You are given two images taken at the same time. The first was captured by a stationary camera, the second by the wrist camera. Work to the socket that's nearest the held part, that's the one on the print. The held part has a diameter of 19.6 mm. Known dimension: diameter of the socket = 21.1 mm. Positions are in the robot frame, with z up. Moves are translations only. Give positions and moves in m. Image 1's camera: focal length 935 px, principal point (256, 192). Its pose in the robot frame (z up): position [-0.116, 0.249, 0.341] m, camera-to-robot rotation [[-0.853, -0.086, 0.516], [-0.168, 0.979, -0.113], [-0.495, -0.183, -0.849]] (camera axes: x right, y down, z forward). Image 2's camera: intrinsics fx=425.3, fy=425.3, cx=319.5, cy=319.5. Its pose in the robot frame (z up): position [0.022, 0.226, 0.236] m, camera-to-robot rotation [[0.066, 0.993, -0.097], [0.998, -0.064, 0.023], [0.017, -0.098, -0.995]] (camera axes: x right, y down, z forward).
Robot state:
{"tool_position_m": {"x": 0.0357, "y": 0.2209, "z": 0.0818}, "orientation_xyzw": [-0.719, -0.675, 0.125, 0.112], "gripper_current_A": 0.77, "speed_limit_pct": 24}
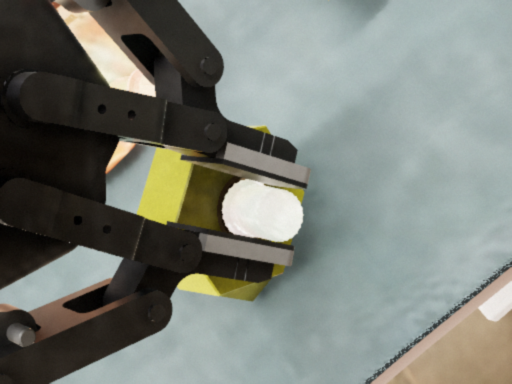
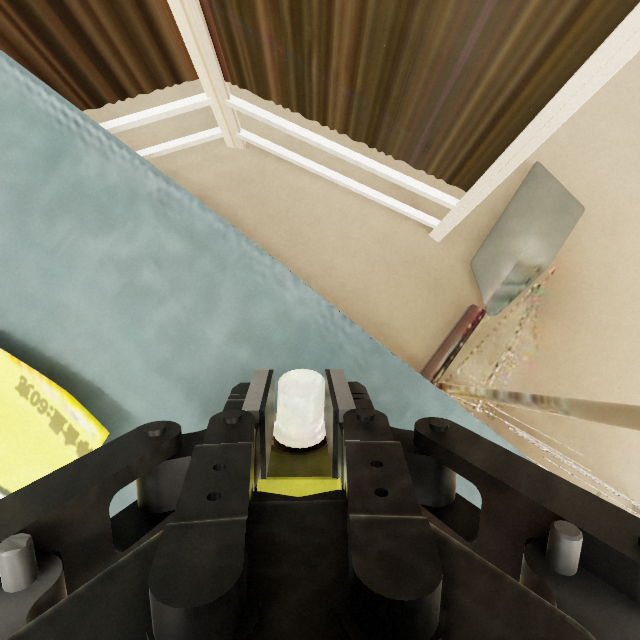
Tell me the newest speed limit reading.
24%

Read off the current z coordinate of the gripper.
0.0818 m

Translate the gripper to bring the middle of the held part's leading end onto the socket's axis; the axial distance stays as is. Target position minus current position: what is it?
{"x": -0.0008, "y": -0.0001, "z": -0.0030}
